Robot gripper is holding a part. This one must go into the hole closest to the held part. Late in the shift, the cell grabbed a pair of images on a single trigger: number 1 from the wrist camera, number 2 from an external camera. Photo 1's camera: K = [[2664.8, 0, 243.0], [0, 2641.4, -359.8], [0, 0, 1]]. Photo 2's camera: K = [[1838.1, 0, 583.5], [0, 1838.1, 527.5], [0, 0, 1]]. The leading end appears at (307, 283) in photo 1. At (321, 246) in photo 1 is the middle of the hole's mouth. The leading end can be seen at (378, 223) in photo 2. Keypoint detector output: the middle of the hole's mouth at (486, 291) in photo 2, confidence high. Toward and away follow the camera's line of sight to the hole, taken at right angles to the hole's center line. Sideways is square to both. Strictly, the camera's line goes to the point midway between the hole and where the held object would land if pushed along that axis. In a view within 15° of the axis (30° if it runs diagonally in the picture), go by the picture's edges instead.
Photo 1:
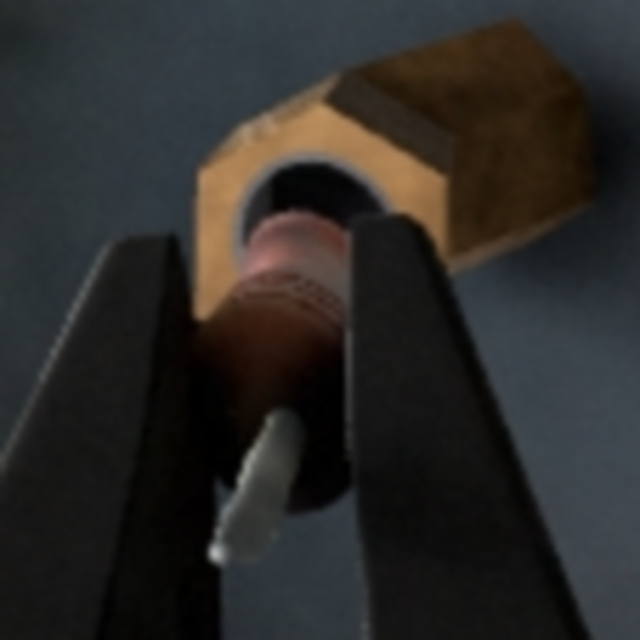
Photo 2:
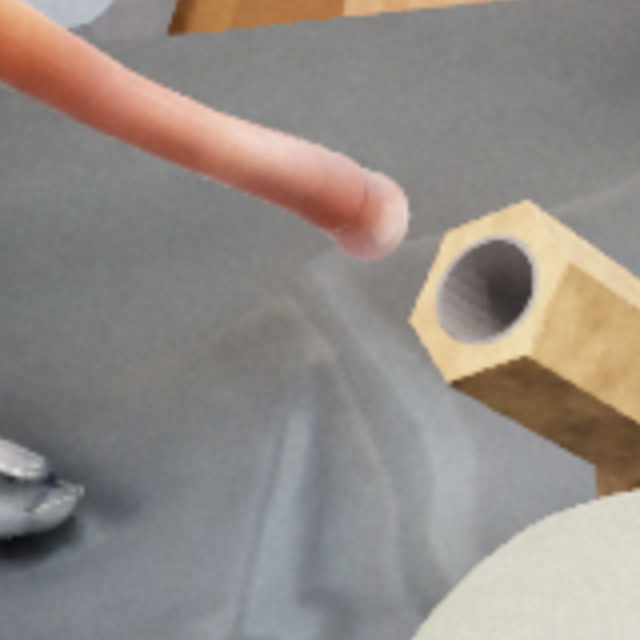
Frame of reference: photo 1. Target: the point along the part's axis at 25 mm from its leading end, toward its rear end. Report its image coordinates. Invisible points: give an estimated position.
(303, 306)

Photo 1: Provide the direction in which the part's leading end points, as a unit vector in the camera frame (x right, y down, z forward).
[0.04, 0.18, 0.98]

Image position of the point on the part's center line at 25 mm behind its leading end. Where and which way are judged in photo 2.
(219, 142)

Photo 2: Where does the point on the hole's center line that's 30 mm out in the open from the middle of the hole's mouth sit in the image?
(317, 185)

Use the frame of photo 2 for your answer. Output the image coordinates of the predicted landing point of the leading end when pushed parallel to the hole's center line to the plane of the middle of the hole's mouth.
(484, 290)

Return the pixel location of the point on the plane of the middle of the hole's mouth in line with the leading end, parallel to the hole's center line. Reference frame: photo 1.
(321, 249)

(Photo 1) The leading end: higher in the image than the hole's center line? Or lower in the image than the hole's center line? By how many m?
0.0003 m lower

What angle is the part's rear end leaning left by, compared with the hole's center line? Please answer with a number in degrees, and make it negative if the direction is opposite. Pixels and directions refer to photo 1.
-3

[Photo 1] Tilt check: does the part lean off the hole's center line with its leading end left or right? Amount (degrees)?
3 degrees left

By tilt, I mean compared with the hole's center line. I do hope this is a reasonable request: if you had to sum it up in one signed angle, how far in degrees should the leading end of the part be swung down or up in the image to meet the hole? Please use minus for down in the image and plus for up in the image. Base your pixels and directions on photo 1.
+5°

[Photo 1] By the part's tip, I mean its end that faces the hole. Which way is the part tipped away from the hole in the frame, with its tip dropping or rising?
dropping
